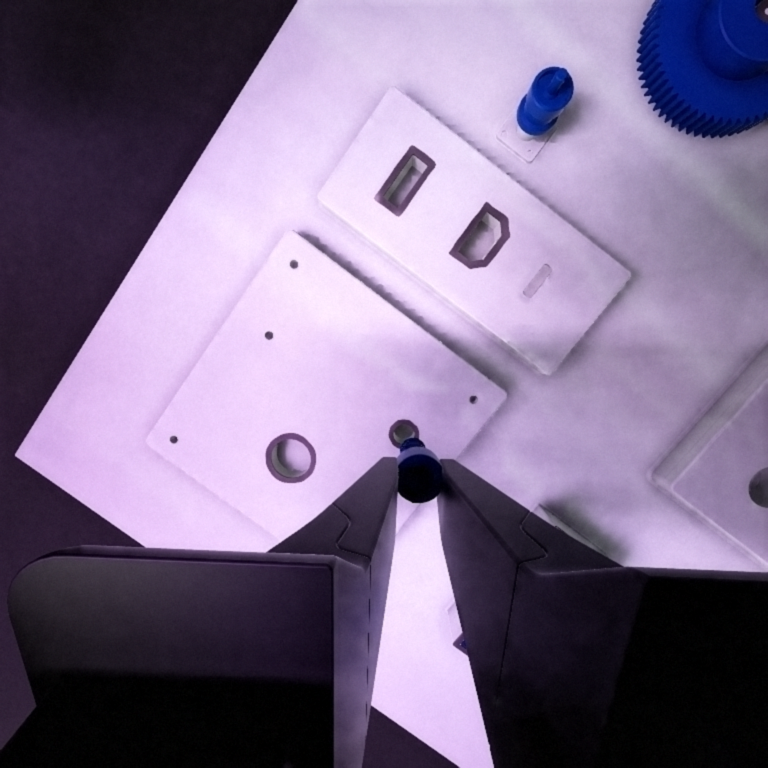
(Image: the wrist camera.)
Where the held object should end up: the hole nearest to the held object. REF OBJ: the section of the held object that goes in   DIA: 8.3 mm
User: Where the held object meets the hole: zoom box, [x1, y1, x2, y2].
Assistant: [360, 360, 490, 490]
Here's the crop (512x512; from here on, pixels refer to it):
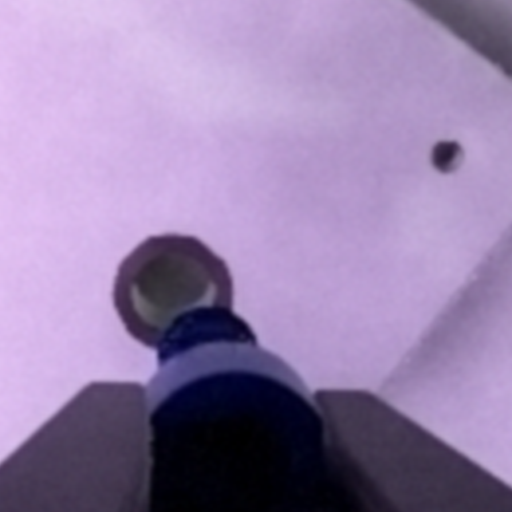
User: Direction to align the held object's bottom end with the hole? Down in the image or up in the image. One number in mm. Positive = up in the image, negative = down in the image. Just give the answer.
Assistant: -4
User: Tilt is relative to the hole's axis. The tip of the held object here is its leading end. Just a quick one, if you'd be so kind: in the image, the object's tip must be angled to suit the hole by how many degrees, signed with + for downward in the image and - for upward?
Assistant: -2°
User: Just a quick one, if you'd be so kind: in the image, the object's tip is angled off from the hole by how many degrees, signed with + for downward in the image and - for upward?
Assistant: +2°
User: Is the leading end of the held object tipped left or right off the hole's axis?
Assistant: Left
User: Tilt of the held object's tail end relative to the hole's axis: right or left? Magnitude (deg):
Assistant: 2° right
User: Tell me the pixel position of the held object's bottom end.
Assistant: (207, 353)
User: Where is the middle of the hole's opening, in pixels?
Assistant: (173, 294)
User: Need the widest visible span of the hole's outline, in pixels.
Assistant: 84
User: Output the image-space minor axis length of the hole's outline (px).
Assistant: 81
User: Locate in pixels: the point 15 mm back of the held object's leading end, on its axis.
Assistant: (220, 408)
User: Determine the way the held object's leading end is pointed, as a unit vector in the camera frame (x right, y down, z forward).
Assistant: [0.01, -0.10, 1.00]
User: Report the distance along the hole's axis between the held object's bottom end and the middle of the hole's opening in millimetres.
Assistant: Can't tell exactly from nearly end-on: roughly 31 to 49 mm. A look from the side would help.
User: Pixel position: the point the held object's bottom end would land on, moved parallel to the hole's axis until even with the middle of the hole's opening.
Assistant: (196, 256)
